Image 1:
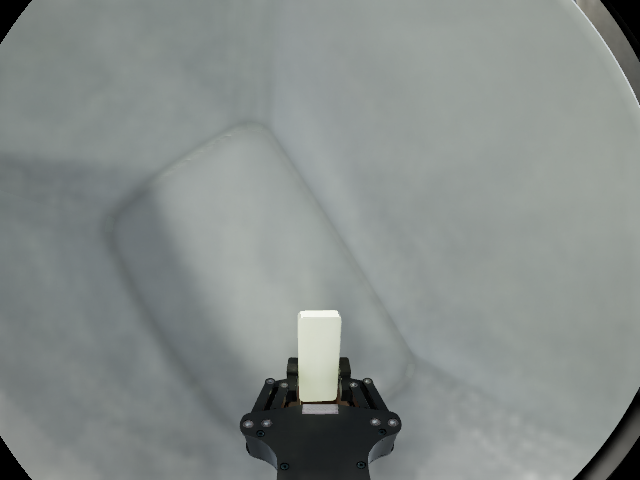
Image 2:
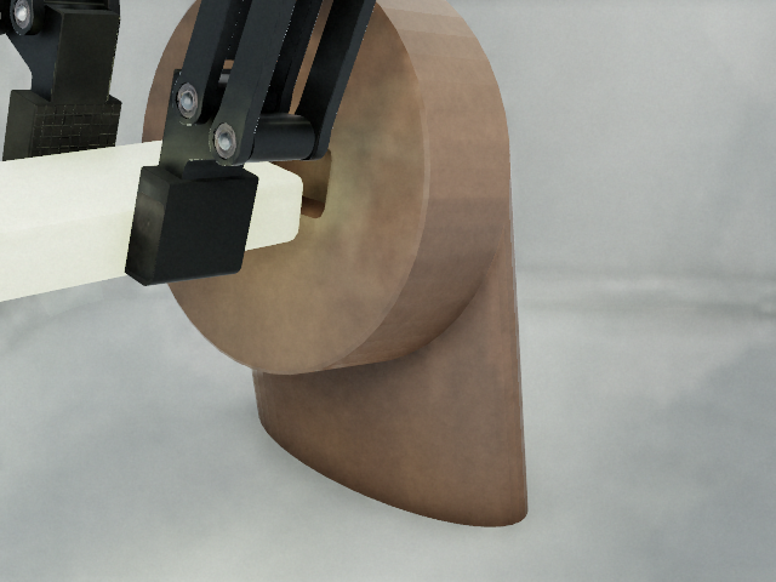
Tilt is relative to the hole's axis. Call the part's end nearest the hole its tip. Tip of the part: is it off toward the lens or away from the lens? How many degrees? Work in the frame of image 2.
Toward the lens, 3.9°
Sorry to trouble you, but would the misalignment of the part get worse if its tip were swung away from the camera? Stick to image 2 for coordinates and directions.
No
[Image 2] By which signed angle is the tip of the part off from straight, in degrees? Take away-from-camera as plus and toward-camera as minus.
-3.9°
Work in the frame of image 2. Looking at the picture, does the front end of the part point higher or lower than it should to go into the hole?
higher
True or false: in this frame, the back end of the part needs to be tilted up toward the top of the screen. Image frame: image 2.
True
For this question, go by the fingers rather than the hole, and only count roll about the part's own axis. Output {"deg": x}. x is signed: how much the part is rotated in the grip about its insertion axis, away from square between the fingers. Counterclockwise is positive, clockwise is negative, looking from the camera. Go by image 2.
{"deg": 3.4}
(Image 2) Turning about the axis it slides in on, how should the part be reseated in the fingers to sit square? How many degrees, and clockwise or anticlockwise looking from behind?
3.4 degrees clockwise
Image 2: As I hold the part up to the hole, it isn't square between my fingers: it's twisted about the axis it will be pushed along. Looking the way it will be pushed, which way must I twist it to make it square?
Clockwise
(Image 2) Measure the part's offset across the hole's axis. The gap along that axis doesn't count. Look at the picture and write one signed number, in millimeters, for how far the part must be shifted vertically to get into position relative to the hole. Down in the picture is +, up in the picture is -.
-3.2 mm
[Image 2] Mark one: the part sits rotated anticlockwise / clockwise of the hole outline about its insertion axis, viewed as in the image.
clockwise
